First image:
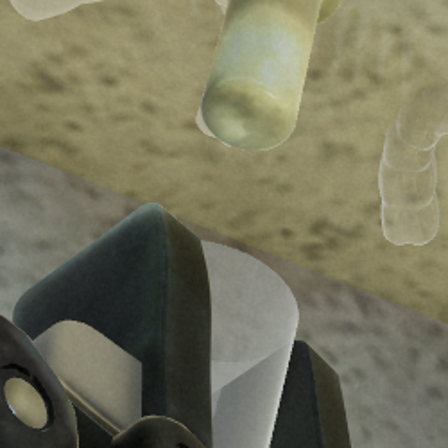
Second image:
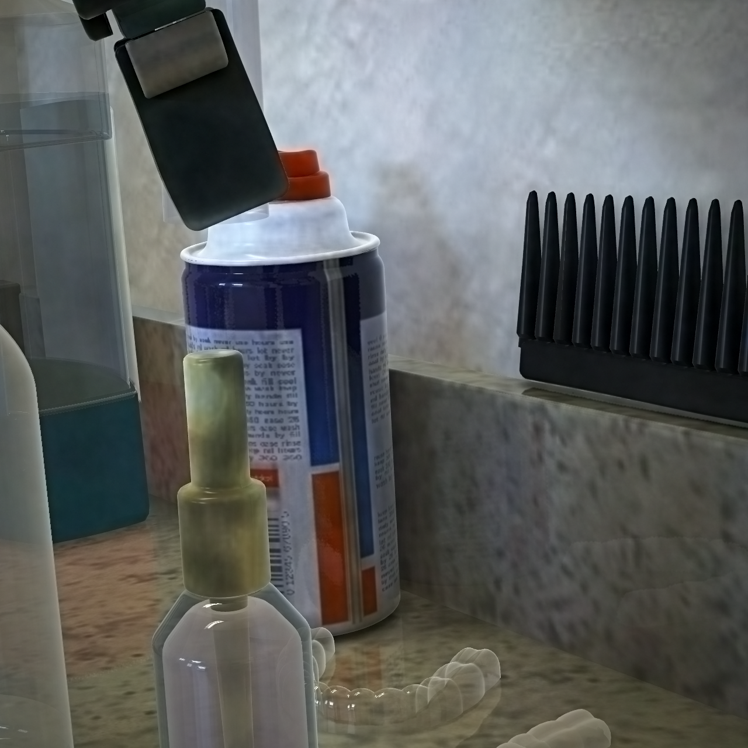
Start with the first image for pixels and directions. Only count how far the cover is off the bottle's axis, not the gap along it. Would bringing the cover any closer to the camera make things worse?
No
